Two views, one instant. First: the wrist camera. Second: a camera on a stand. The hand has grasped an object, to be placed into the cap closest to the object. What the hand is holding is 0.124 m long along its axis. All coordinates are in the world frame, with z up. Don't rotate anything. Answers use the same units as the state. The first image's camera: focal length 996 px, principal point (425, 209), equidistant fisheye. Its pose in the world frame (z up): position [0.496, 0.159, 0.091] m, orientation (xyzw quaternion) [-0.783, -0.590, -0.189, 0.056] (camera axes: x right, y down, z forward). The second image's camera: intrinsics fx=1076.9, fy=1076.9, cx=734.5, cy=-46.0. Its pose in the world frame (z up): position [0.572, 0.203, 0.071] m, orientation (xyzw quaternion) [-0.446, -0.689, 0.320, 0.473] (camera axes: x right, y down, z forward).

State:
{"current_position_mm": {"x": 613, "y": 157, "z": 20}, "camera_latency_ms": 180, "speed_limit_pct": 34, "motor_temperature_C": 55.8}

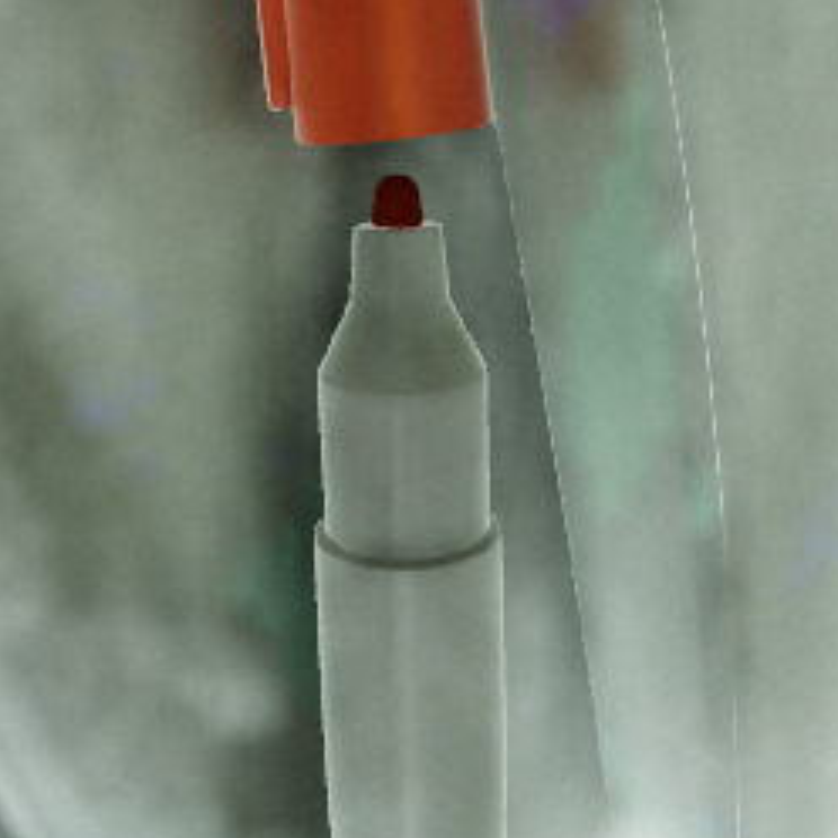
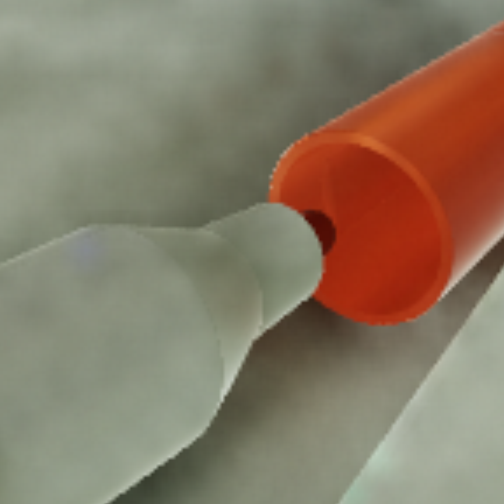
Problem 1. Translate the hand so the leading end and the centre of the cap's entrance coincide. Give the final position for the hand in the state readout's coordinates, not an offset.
{"x": 610, "y": 158, "z": 18}
